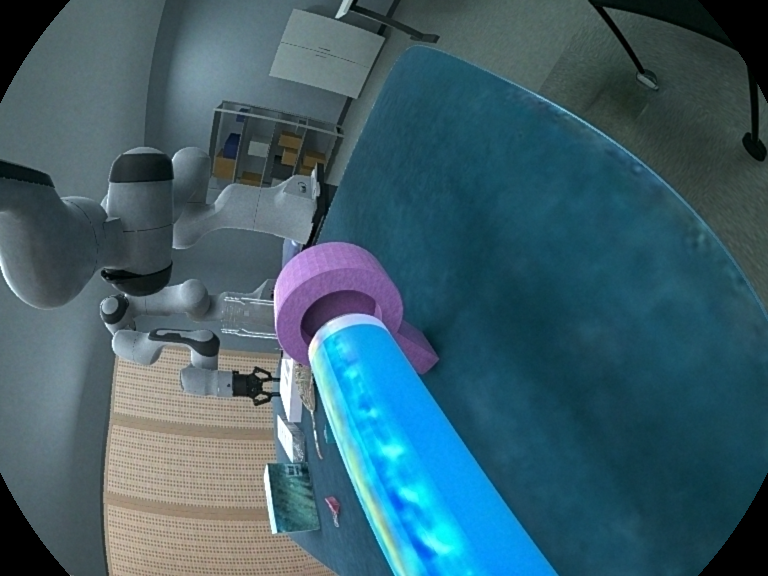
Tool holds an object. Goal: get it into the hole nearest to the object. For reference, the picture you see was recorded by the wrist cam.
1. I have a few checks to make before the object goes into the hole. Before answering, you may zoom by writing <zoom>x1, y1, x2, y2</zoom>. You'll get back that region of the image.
<zoom>140, 130, 570, 560</zoom>
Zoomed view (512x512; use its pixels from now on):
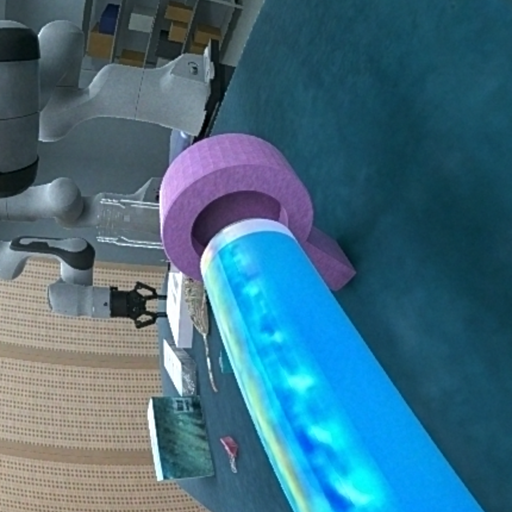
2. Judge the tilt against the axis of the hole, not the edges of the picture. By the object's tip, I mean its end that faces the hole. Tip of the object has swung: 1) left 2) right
1
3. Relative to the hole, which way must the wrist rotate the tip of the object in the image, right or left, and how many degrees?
Right, 4 degrees
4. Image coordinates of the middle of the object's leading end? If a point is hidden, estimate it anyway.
(246, 253)
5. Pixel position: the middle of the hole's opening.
(240, 232)
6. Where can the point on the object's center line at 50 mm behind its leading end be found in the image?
(286, 335)
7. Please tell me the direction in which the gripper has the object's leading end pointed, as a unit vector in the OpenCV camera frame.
[-0.38, -0.49, 0.78]
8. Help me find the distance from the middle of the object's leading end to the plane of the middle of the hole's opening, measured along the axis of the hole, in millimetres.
14.9 mm
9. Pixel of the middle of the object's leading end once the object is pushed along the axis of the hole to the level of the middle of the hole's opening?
(239, 233)
